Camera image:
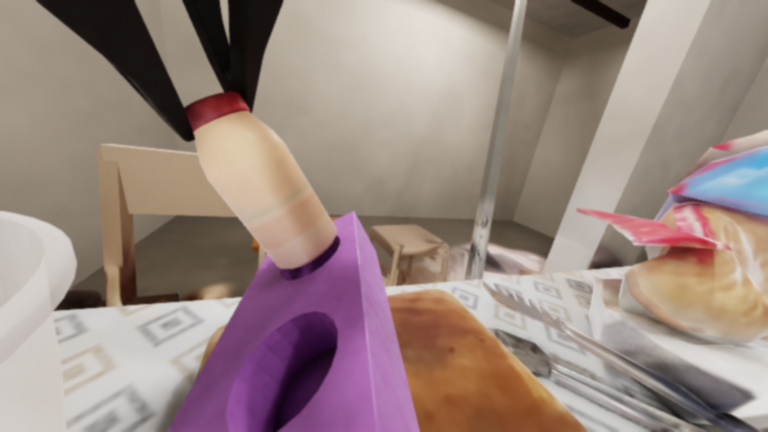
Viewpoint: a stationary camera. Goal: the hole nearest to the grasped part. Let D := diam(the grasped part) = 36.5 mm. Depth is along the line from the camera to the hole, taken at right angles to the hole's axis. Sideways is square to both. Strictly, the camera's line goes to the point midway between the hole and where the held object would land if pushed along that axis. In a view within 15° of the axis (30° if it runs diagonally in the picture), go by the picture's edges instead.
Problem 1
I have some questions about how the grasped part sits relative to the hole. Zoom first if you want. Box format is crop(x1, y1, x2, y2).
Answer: crop(120, 30, 410, 320)
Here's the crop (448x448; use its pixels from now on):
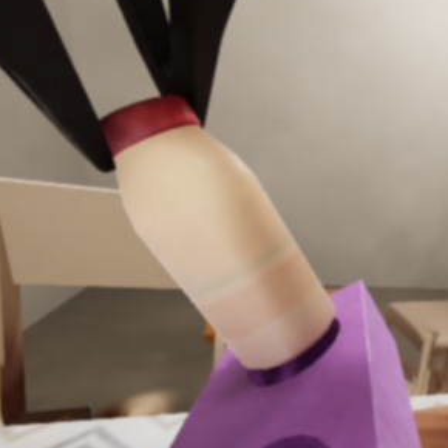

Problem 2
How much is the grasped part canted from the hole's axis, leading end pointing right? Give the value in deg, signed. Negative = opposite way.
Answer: 0
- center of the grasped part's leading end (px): [293, 337]
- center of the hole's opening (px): [294, 348]
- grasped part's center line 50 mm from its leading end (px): [207, 213]
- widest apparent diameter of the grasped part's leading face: 101 px
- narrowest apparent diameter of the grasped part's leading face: 35 px
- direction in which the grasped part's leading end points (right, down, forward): [0.40, 0.82, 0.40]
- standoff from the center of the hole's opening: 4 mm
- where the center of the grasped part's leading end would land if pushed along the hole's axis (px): [298, 345]
